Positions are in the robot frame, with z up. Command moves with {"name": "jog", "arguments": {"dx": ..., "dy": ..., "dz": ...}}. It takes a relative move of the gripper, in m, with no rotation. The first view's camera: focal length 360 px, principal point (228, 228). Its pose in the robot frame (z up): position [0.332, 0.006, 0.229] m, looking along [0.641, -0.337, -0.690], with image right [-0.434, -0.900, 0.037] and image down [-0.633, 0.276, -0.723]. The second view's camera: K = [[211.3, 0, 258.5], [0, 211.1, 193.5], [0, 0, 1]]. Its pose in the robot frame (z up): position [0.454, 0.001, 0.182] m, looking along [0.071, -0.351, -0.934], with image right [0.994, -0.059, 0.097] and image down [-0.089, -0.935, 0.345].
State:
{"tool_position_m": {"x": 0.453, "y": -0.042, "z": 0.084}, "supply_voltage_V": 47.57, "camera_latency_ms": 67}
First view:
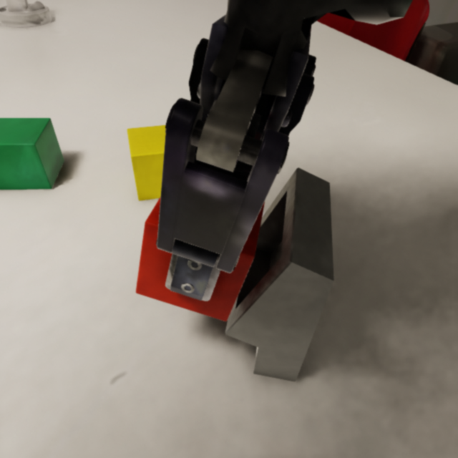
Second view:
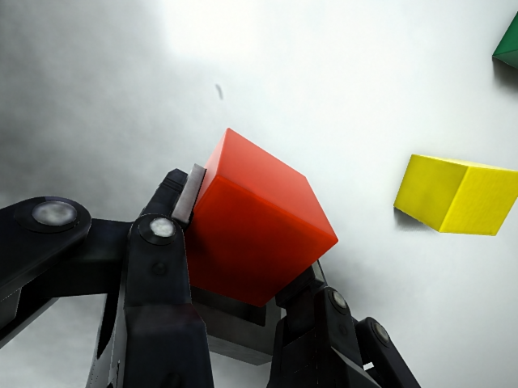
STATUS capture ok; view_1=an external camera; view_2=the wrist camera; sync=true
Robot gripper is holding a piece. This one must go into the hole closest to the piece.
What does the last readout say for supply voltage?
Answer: 47.57 V
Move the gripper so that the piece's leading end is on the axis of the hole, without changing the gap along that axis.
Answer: {"name": "jog", "arguments": {"dx": 0.009, "dy": -0.006, "dz": 0.000}}
